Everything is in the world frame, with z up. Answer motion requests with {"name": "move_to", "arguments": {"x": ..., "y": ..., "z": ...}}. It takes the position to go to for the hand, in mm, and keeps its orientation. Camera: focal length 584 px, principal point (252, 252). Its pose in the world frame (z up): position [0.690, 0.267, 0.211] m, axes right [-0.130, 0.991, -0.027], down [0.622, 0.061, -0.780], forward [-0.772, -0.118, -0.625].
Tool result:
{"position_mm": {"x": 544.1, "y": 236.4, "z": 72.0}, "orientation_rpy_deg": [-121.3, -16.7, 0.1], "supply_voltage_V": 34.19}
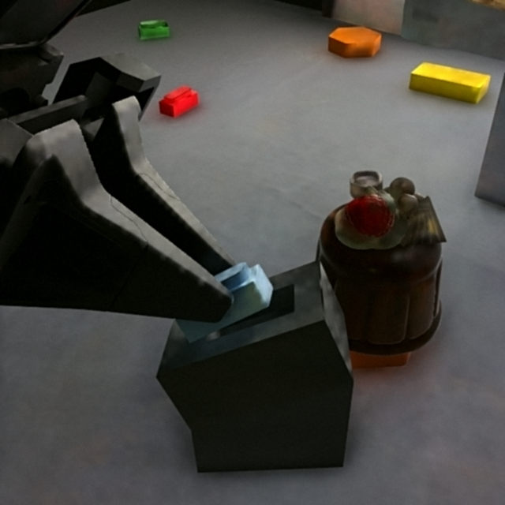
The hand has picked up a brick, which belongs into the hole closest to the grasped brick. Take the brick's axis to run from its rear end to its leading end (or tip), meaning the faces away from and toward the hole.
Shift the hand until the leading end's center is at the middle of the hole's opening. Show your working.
Now at {"x": 544.1, "y": 236.4, "z": 72.0}
Move by {"x": -5.7, "y": 5.7, "z": -3.7}
x: 544.1 - 5.7 = 538.4
y: 236.4 + 5.7 = 242.1
z: 72.0 - 3.7 = 68.3
Answer: {"name": "move_to", "arguments": {"x": 538.4, "y": 242.1, "z": 68.3}}
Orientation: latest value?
[-121.3, -16.7, 0.1]
